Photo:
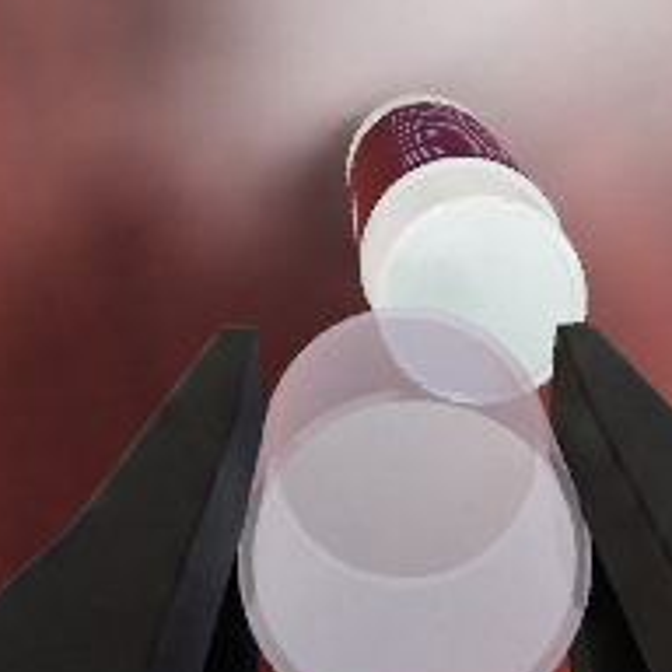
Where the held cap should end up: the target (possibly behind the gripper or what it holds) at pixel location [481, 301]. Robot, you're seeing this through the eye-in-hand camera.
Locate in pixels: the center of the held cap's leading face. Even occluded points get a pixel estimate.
(405, 447)

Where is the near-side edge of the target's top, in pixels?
(451, 199)

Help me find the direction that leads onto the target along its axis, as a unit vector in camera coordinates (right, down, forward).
[-0.04, -0.04, 1.00]

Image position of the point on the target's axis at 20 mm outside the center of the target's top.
(506, 356)

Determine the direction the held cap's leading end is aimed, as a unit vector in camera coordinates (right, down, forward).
[0.00, -0.03, 1.00]

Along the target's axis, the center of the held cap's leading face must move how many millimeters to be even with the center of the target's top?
26 mm

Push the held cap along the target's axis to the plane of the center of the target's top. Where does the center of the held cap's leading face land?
(390, 360)

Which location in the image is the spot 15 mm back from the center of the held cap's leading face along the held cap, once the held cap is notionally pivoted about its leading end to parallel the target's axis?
(417, 516)

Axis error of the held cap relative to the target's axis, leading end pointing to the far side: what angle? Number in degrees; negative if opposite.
1

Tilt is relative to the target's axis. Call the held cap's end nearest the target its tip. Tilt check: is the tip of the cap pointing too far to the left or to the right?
right

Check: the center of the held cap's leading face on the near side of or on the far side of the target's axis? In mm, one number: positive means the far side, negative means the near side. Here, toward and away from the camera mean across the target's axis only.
3

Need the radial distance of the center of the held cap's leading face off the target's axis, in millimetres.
11 mm
